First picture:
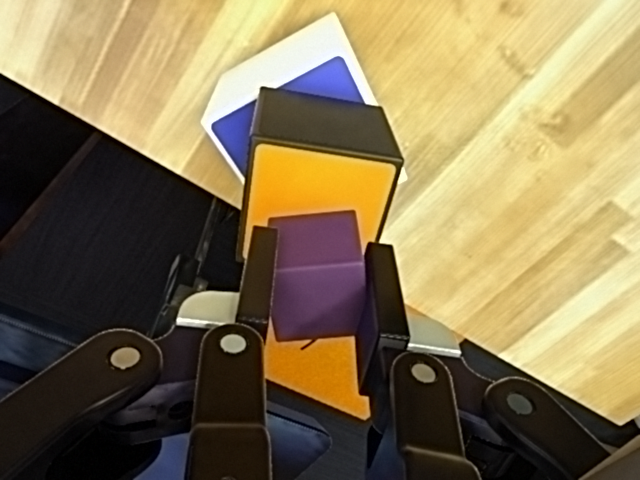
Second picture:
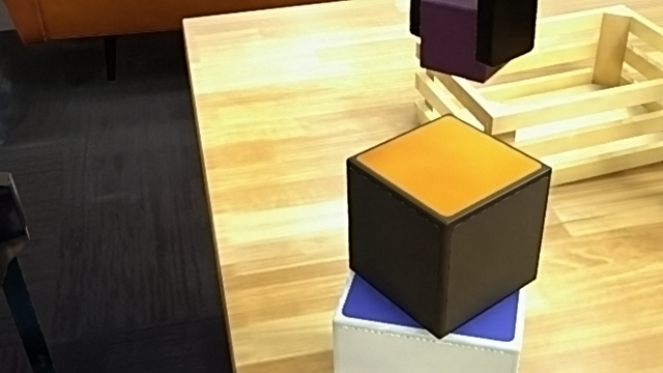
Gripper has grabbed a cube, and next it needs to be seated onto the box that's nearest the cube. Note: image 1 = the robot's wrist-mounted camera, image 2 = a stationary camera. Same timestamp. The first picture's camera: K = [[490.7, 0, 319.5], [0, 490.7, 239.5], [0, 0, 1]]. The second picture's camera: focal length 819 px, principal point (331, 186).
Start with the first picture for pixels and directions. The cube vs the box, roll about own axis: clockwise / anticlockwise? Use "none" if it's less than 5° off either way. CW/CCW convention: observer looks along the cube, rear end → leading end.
Anticlockwise
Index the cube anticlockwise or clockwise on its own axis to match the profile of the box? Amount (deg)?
Clockwise, 16°
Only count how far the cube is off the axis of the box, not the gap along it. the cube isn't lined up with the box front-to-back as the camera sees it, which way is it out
forward, toward the camera
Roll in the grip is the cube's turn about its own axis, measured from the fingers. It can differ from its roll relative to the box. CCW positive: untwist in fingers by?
-16°
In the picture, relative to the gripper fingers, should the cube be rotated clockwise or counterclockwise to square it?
It should be rotated clockwise.
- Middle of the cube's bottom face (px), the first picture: (316, 247)
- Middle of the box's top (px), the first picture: (315, 214)
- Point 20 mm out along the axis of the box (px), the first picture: (317, 246)
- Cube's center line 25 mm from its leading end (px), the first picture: (317, 305)
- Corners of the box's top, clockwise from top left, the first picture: (249, 135), (406, 159), (368, 279), (235, 263)
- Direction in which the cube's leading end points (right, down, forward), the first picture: [-0.02, -0.57, 0.82]
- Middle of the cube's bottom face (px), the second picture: (468, 62)
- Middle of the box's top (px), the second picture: (447, 161)
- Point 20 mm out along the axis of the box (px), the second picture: (450, 114)
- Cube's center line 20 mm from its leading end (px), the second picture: (470, 8)
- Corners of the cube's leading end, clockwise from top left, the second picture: (418, 68), (454, 42), (517, 57), (483, 85)
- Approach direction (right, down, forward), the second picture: [0.03, 0.82, 0.57]
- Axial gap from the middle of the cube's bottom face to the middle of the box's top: 36 mm
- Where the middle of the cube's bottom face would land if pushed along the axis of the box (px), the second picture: (462, 149)
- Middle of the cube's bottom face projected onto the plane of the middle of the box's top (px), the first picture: (312, 189)
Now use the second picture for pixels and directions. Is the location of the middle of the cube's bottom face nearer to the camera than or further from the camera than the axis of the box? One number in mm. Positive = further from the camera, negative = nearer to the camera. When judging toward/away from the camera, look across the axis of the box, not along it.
+9
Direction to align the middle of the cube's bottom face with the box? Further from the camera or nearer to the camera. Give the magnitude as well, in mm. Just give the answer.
Nearer, 9 mm
